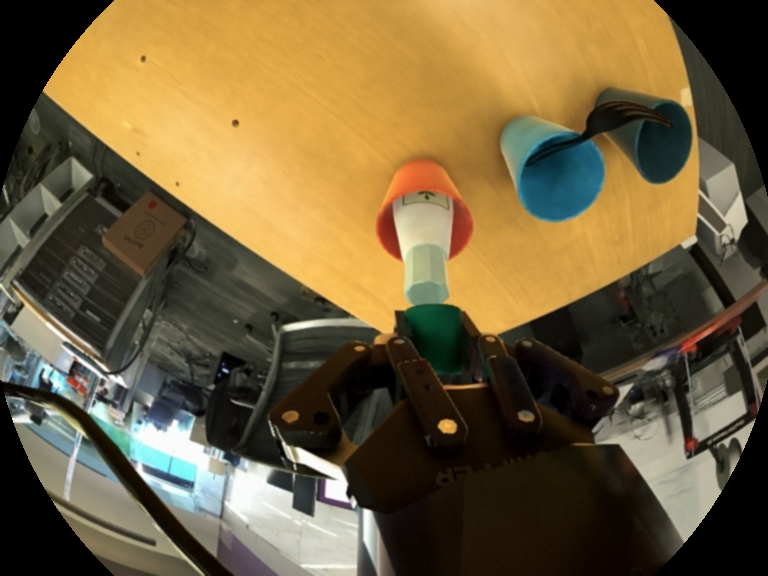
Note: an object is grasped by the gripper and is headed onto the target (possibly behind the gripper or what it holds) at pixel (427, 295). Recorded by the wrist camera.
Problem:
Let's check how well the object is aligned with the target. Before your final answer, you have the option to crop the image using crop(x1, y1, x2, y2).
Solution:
crop(360, 230, 520, 390)
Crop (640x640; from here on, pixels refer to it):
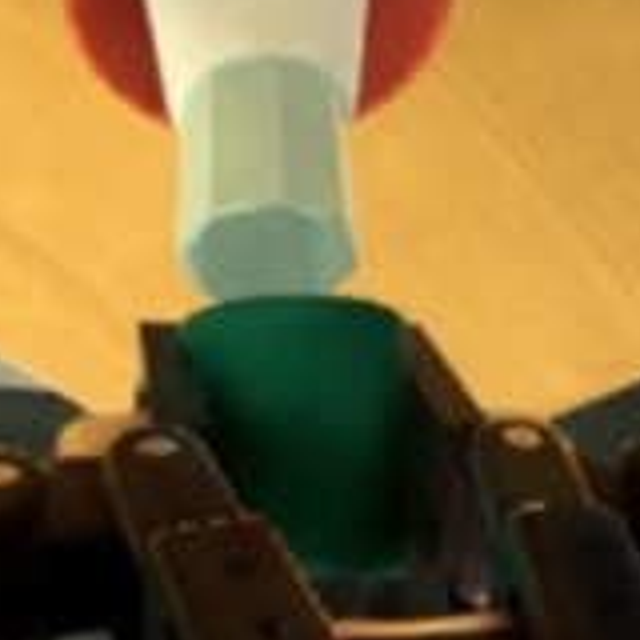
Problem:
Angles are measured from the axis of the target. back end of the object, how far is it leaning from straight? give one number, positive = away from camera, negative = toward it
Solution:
+22°
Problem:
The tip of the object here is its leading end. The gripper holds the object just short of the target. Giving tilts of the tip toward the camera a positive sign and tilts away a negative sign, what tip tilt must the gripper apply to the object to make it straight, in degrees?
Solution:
-22°
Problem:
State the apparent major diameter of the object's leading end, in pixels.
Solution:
229
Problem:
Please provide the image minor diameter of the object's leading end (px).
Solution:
54
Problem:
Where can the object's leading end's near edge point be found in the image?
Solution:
[291, 290]
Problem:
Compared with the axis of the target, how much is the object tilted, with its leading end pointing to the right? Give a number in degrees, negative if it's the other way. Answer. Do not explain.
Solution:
1
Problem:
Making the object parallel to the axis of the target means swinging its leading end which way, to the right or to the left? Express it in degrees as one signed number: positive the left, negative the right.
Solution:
1
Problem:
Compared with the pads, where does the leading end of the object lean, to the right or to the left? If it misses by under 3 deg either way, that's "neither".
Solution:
neither
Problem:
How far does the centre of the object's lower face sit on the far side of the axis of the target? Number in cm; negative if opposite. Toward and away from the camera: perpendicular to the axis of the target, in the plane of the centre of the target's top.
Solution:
0.0
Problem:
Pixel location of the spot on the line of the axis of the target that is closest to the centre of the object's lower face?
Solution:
[270, 322]
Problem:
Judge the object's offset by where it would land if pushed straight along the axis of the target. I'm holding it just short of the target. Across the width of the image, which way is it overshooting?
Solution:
To the right.
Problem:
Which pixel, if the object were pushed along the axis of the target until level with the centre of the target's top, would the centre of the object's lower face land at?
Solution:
[290, 258]
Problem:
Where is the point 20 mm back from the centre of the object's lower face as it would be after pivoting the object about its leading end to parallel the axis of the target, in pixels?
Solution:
[297, 436]
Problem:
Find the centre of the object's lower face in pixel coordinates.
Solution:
[293, 320]
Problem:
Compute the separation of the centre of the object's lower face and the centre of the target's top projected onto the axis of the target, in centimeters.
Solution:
1.2
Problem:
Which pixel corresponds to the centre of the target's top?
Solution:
[268, 260]
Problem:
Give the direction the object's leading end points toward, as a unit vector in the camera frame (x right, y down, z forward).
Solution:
[0.03, -0.95, 0.31]
